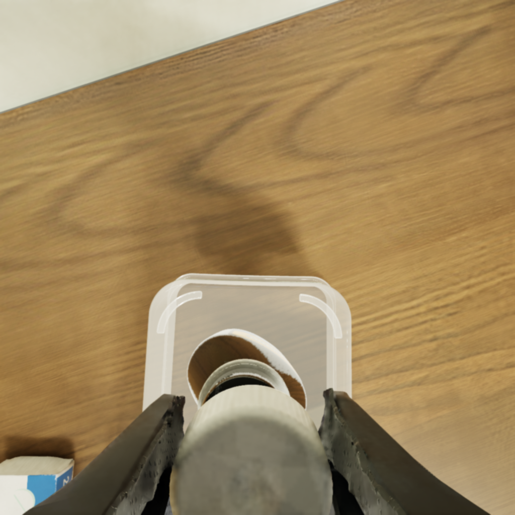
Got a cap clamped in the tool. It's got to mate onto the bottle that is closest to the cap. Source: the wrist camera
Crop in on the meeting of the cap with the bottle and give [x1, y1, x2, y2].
[160, 285, 390, 515]
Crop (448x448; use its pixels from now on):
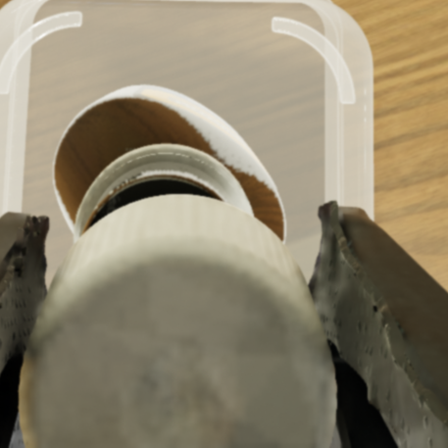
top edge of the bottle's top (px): (163, 175)
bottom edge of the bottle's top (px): (162, 356)
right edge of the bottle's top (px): (249, 264)
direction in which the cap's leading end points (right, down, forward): [-0.01, 0.05, 1.00]
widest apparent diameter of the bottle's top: 181 px
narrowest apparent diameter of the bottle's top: 172 px

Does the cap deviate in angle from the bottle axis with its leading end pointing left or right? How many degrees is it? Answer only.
0°
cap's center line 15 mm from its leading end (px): (177, 402)
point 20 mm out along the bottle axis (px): (157, 309)

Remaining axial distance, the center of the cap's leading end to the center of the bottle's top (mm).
Unclear when looking along the axis: probably 19 to 33 mm. A look from the side would help.

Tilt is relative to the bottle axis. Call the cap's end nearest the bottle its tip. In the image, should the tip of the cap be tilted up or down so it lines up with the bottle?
down

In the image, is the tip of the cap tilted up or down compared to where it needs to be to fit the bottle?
up
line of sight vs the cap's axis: 23°
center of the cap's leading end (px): (178, 332)

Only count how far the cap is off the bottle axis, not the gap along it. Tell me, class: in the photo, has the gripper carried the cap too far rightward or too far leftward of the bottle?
It has carried it too far rightward.
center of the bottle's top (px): (162, 264)
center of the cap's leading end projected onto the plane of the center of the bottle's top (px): (181, 265)
